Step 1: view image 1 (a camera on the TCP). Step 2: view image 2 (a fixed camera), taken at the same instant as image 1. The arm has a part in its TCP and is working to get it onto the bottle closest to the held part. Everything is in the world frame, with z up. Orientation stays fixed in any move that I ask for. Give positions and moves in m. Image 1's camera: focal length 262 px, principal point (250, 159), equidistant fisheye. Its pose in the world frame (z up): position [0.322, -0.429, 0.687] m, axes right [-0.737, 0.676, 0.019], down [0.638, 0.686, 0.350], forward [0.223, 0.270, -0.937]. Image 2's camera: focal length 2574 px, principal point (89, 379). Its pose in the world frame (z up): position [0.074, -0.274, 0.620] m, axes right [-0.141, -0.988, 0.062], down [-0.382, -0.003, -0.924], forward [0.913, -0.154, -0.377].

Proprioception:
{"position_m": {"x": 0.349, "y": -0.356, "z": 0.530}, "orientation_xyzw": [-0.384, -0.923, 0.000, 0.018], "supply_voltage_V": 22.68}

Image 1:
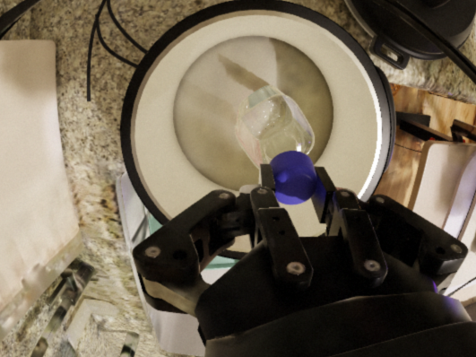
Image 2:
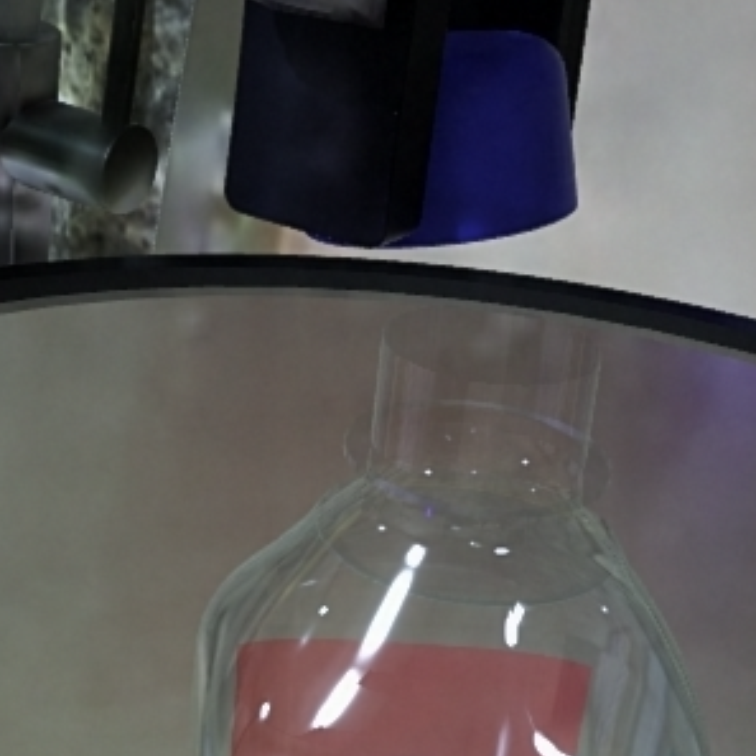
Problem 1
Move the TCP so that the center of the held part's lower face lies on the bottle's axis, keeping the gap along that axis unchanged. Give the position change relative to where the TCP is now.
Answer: {"x": -0.002, "y": -0.007, "z": 0.000}
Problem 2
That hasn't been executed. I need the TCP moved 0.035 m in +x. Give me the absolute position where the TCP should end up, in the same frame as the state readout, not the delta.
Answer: {"x": 0.384, "y": -0.356, "z": 0.530}
